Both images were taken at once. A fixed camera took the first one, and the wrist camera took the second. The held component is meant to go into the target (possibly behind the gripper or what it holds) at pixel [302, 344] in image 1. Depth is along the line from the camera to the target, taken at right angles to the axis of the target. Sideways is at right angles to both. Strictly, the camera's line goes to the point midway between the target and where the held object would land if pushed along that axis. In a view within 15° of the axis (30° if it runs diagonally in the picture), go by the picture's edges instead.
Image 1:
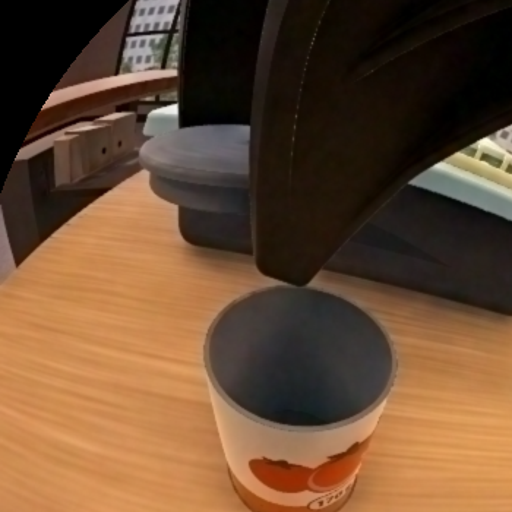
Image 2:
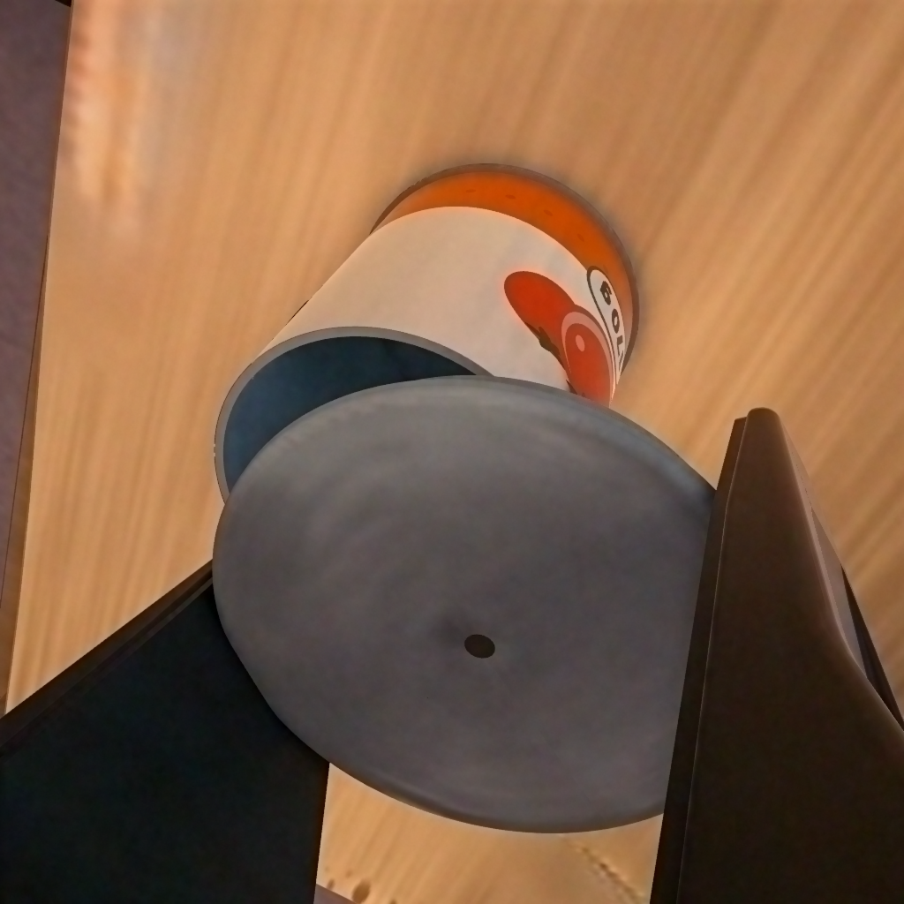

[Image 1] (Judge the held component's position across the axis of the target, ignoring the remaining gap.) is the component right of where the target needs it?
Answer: no

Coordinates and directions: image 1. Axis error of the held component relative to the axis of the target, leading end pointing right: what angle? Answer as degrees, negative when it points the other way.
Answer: -1

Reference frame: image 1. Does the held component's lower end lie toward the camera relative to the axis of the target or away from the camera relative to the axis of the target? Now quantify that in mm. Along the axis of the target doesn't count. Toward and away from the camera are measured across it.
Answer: 18.1 mm away

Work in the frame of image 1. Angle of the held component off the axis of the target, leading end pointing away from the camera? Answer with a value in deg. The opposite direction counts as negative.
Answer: -2

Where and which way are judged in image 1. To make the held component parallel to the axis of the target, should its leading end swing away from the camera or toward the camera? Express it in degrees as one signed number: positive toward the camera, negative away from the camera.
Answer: -2

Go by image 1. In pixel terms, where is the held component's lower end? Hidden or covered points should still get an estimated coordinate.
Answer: (246, 177)

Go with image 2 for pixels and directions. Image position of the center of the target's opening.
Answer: (386, 497)

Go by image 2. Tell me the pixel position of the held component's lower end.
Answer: (498, 586)

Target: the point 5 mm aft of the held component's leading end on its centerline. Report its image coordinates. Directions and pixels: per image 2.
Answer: (486, 626)

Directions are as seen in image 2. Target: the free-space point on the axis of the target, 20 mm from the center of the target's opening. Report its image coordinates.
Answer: (325, 604)

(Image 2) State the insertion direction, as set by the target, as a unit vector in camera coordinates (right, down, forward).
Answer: [0.27, -0.52, 0.81]

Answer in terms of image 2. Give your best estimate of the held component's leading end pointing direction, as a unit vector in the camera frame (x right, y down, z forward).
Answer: [0.24, -0.54, 0.81]

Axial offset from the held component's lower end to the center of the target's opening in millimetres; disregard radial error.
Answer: 29.2 mm

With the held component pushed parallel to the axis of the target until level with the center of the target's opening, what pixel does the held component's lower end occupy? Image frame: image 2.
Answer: (561, 417)

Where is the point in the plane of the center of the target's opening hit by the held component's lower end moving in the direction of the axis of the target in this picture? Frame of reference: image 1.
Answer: (236, 291)
